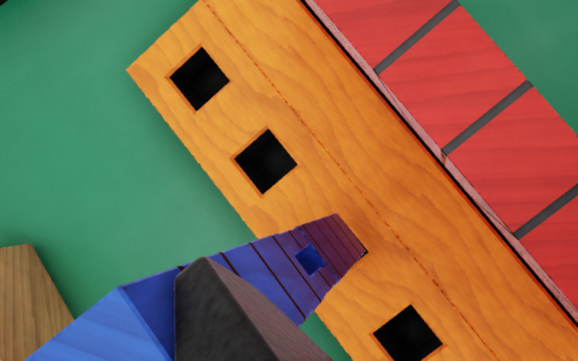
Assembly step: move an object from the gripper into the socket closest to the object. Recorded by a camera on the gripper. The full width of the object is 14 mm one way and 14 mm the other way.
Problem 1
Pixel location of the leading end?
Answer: (332,245)
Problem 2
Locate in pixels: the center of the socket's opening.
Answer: (334,248)
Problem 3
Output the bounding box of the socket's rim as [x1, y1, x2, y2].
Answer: [298, 212, 370, 284]
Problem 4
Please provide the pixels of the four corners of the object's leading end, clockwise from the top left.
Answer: (299,240), (336,212), (366,250), (328,279)
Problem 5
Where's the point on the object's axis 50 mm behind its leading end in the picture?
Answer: (301,267)
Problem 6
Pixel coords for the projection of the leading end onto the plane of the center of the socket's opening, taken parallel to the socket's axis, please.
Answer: (341,240)
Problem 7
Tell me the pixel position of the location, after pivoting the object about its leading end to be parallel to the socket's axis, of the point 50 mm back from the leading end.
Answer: (295,270)
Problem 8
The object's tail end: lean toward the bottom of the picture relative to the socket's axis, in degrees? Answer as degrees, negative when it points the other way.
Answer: -1
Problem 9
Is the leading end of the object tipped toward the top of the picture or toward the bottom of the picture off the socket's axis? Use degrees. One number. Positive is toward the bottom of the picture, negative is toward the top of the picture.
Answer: 1
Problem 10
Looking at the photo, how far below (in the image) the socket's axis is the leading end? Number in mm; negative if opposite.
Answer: -2.7
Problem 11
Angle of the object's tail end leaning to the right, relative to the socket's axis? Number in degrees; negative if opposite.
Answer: 2
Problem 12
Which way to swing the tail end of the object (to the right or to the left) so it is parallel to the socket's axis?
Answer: Left
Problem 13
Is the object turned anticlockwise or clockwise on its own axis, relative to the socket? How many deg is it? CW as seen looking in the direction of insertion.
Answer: Clockwise, 2°
